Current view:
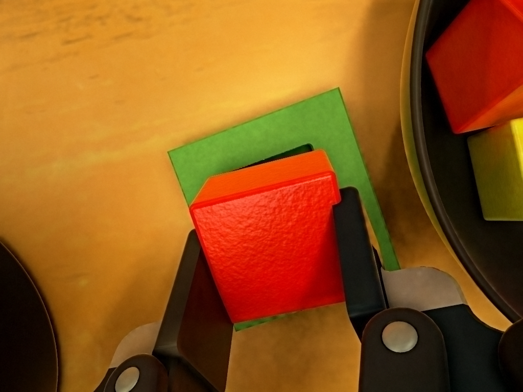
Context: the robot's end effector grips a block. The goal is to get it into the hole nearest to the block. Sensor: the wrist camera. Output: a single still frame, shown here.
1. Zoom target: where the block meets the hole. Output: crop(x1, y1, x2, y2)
crop(210, 100, 420, 310)
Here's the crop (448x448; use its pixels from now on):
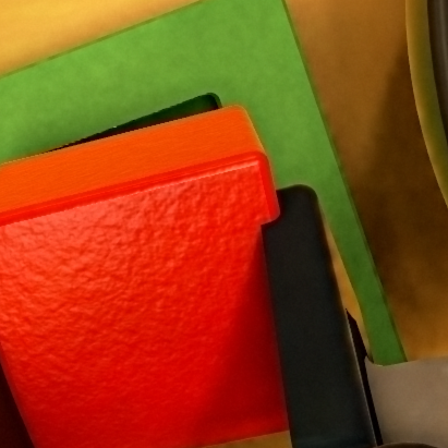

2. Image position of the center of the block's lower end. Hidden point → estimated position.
[147, 248]

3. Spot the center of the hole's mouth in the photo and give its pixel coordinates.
[148, 227]

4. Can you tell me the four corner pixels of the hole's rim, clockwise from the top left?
[12, 164], [216, 89], [286, 290], [84, 358]

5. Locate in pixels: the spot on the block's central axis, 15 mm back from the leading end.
[145, 292]

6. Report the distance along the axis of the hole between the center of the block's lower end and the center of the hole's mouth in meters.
Unclear from nearly end-on: about 0.0190 to 0.0340 m. A side view would settle it.

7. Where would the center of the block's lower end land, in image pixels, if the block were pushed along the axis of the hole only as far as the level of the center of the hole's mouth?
[149, 227]

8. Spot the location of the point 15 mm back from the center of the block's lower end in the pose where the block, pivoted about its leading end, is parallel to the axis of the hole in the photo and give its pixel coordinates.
[144, 267]

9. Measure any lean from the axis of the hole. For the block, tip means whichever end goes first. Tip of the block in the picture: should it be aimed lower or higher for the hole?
lower

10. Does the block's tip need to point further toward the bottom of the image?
Yes

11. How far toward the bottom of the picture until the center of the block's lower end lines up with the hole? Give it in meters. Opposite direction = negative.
-0.0001

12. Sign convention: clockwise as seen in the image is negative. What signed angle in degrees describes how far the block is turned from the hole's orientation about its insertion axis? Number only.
-5

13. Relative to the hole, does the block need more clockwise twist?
No.

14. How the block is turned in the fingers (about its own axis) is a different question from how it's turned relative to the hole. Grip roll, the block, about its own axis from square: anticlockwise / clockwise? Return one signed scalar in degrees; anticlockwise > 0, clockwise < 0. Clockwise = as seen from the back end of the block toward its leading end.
-5
